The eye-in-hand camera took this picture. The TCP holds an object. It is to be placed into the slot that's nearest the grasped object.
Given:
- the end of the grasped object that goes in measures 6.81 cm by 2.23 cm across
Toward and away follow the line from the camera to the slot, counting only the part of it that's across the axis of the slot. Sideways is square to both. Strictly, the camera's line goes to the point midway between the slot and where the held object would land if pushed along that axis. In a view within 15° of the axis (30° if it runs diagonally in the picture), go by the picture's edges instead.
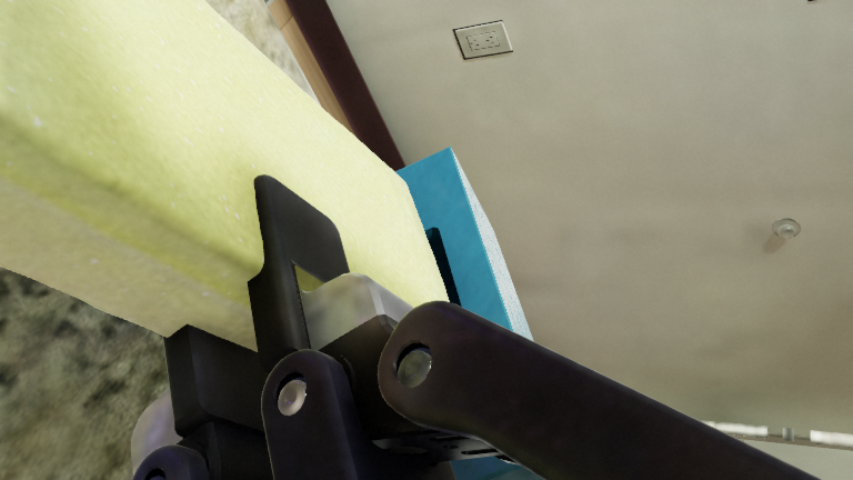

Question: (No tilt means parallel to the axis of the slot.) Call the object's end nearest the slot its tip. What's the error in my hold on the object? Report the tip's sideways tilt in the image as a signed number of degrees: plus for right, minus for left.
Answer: 13°
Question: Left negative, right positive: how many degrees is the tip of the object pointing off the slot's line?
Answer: 13°
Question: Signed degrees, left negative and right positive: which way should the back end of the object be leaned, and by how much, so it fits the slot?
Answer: +13°
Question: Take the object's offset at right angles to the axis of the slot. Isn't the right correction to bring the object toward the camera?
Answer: No
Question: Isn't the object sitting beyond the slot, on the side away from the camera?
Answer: No
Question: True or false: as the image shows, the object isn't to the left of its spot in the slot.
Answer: True
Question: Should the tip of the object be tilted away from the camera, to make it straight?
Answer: No
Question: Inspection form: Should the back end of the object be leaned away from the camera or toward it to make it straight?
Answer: The back end should be leaned 9° away from the camera.
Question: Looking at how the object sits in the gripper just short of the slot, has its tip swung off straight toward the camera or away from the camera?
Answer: Its tip has swung 9° away from the camera.
